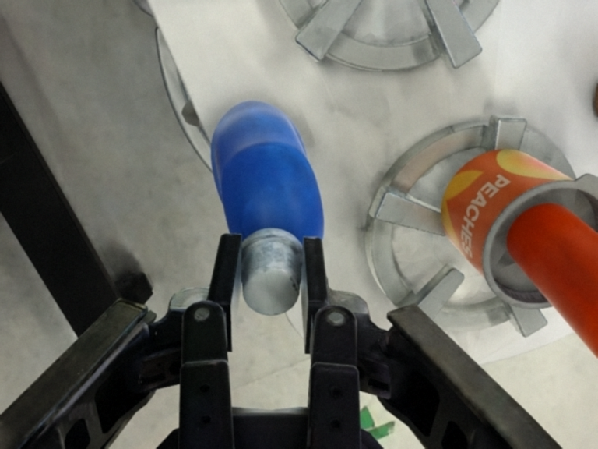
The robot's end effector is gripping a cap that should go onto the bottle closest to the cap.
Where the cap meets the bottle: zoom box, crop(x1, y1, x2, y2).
crop(200, 200, 340, 340)
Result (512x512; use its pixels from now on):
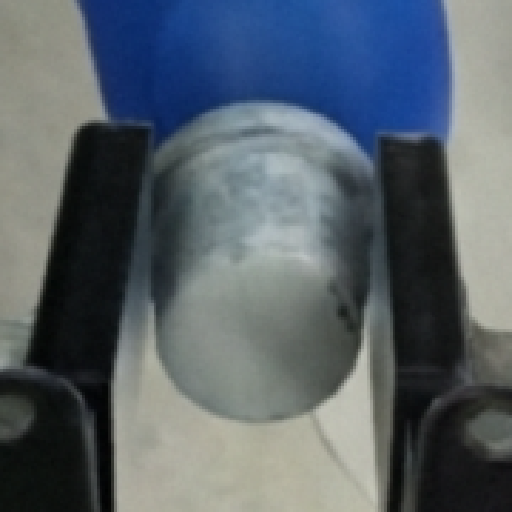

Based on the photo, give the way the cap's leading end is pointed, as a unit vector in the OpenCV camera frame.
[-0.04, -0.42, 0.91]

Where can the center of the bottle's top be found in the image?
[294, 129]

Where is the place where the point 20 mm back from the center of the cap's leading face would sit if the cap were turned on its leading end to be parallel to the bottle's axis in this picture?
[279, 295]

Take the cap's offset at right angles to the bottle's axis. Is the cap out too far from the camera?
Yes

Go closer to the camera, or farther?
Closer.

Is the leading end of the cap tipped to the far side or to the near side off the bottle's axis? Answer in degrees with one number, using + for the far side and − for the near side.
-4.3

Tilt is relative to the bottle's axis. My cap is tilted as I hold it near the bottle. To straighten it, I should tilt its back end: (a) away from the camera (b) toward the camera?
b

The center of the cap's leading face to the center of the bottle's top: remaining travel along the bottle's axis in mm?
4.9 mm

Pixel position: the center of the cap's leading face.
[260, 212]

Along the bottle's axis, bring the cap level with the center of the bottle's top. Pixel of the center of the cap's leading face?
[256, 194]

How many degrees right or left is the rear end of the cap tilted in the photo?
6.4° left.

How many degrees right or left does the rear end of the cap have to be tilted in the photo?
6.4° right.

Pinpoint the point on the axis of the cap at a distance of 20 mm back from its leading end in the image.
[259, 314]
